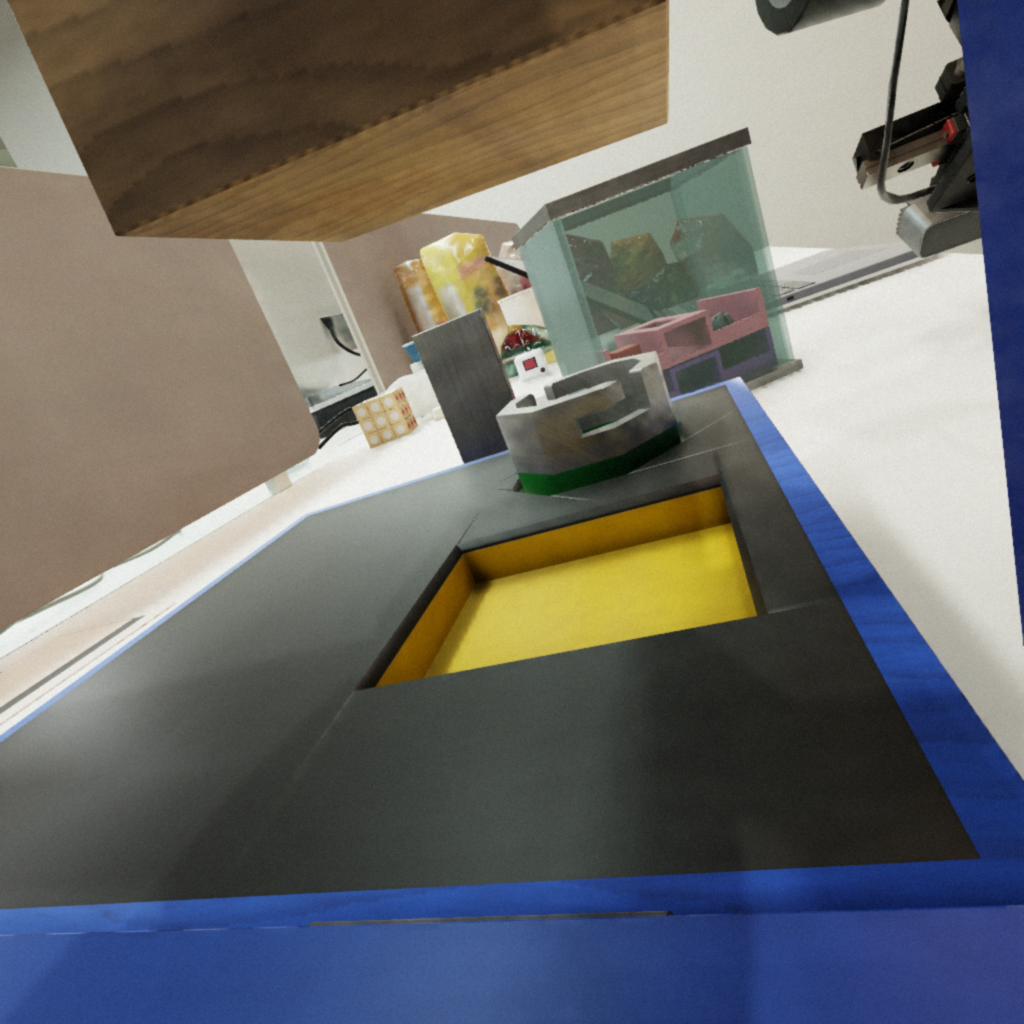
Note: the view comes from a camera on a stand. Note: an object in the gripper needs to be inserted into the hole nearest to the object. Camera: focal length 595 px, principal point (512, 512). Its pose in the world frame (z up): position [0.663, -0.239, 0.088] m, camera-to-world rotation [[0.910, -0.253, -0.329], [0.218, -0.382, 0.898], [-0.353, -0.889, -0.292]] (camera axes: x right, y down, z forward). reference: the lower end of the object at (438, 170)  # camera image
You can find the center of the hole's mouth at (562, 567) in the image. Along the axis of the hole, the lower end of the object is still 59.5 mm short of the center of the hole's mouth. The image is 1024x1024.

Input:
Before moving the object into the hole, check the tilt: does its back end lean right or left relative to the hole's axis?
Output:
Right
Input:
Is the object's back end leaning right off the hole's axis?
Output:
Yes
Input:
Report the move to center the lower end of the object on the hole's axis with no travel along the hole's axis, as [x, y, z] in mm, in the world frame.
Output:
[-6.8, 11.9, 0.0]
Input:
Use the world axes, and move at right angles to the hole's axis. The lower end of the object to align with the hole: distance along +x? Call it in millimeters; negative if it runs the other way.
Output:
-6.8
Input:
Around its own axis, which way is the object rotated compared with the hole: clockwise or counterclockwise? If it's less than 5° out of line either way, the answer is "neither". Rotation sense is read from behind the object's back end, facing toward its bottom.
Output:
neither
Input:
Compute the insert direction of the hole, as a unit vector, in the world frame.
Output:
[0.00, 0.00, -1.00]
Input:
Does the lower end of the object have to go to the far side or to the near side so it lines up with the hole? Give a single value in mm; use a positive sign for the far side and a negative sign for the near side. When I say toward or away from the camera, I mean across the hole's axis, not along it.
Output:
13.3
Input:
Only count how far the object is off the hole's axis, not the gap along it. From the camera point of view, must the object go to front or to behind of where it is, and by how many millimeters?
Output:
To behind, 13.3 mm
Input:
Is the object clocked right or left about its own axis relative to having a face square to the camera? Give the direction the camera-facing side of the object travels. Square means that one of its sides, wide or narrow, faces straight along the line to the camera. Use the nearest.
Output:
Left
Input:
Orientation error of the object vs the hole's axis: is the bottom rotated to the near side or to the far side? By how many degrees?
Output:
Far side, 2°
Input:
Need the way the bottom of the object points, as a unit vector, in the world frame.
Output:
[-0.09, 0.01, -1.00]
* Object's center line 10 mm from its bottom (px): (410, 74)
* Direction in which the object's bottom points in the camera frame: [0.27, 0.91, 0.33]
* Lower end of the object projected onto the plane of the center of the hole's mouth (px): (594, 595)
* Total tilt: 5°
